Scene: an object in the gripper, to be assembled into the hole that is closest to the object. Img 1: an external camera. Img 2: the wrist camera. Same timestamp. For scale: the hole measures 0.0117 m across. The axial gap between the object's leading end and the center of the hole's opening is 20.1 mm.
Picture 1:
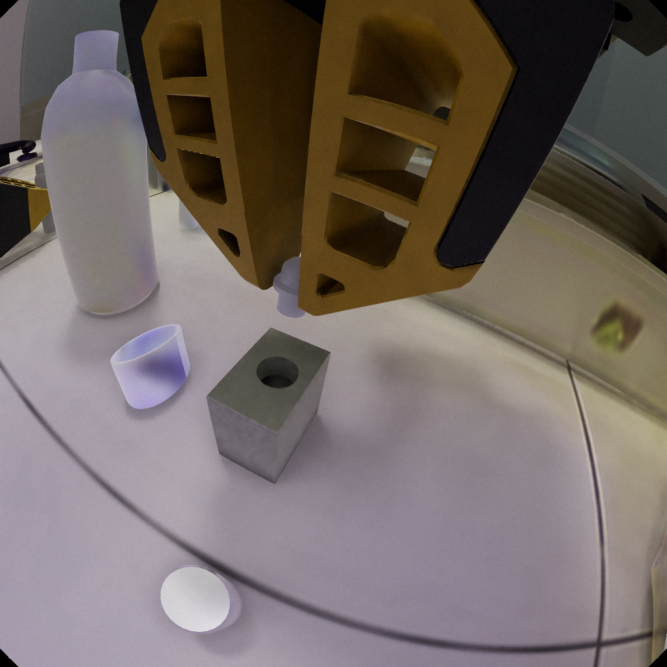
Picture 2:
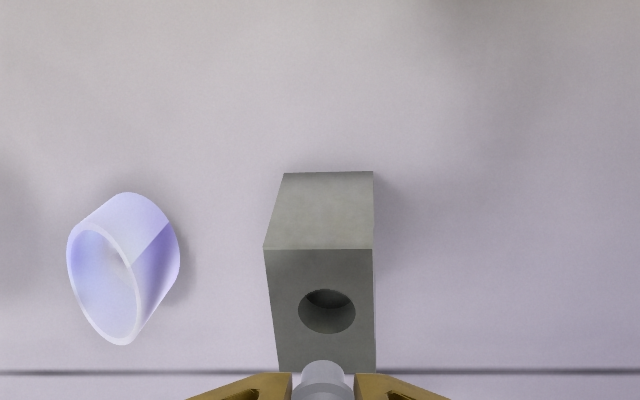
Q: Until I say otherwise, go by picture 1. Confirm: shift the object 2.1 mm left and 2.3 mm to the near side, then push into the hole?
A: Not yet. Tilt the object's tail end 5° left, pivoting on its leading end. Then make that move, and push it straight in.
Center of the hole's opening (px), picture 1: x=277, y=371
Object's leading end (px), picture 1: x=291, y=308
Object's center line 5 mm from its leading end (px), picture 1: x=295, y=290
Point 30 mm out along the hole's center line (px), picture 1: x=285, y=276
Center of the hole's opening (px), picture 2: x=326, y=312
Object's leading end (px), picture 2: x=322, y=376
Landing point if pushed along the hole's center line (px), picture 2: x=330, y=300
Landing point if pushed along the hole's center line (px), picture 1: x=285, y=366
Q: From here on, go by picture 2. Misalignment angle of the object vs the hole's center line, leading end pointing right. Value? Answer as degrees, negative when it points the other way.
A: -4
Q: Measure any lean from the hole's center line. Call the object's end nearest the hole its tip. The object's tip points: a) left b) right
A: a
